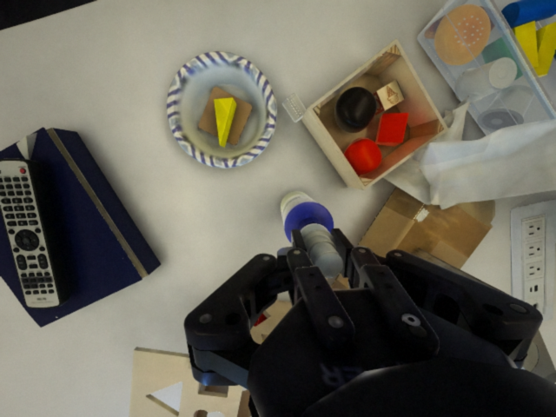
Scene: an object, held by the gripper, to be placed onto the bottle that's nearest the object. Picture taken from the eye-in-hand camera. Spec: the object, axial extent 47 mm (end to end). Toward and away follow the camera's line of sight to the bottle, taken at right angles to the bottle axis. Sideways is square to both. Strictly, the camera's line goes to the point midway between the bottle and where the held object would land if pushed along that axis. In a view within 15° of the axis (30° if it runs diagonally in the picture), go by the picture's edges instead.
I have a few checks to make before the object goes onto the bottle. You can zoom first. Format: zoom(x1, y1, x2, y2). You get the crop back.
zoom(250, 190, 350, 290)
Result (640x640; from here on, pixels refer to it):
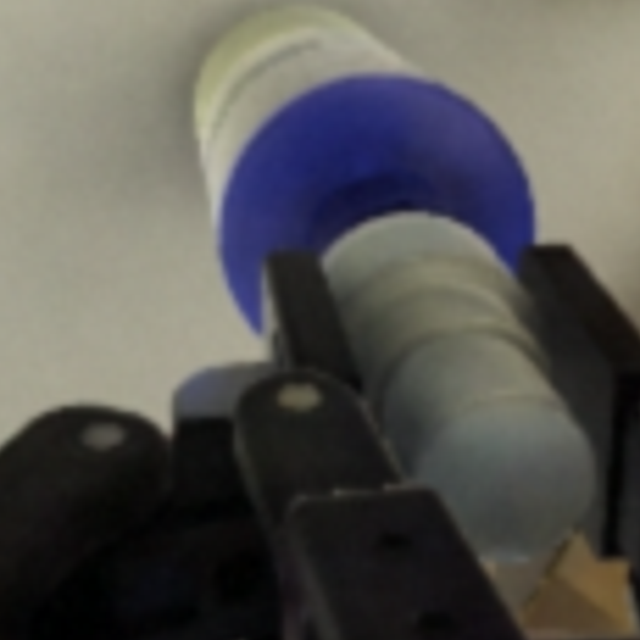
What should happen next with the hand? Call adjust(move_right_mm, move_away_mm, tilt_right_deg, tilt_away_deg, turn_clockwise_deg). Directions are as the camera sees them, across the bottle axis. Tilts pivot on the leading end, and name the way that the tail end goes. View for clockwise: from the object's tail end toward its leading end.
adjust(2.3, 1.5, 0, 0, 0)
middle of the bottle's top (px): (397, 266)
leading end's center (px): (406, 315)
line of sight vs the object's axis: 21.4°
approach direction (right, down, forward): [-0.02, -0.18, 0.98]
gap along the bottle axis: 21.9 mm
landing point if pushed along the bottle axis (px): (378, 266)
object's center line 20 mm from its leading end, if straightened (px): (439, 372)
